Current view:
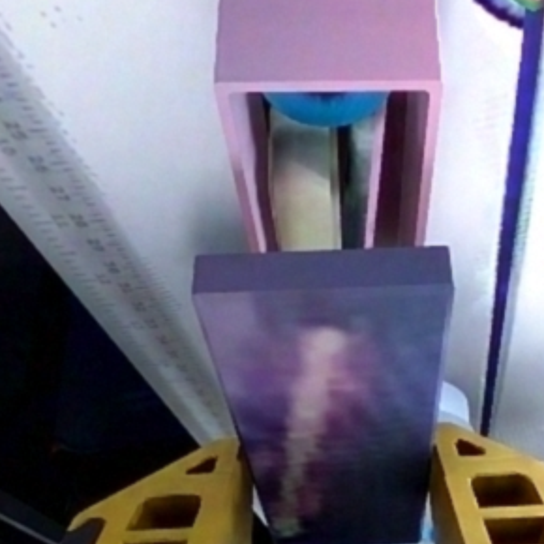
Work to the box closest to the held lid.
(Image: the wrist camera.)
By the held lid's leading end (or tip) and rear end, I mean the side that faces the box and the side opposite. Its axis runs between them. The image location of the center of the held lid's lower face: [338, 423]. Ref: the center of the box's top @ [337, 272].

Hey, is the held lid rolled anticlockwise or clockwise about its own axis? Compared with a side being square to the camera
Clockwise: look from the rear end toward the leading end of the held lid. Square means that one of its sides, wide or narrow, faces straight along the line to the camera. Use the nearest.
Anticlockwise
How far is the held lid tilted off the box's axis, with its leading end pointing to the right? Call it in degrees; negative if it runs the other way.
-1
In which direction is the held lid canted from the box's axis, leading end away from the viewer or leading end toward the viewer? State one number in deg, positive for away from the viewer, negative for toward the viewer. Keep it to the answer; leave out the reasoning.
+7
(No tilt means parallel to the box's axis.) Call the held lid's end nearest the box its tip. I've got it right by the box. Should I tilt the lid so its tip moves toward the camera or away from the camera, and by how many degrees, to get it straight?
Tip toward the camera, 7°
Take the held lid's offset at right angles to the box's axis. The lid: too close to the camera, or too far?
Too far
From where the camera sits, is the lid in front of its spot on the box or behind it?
behind
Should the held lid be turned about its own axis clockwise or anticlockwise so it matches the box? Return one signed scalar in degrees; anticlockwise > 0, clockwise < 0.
-1
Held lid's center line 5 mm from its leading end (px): [339, 445]
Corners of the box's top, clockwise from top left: [212, 83], [440, 81], [407, 376], [280, 379]
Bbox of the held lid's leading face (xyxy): [192, 245, 450, 522]
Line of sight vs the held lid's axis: 60°
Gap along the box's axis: 28 mm
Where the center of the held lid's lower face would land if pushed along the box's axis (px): [336, 300]
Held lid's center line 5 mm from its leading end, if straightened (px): [339, 446]
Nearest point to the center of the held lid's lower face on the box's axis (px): [339, 401]
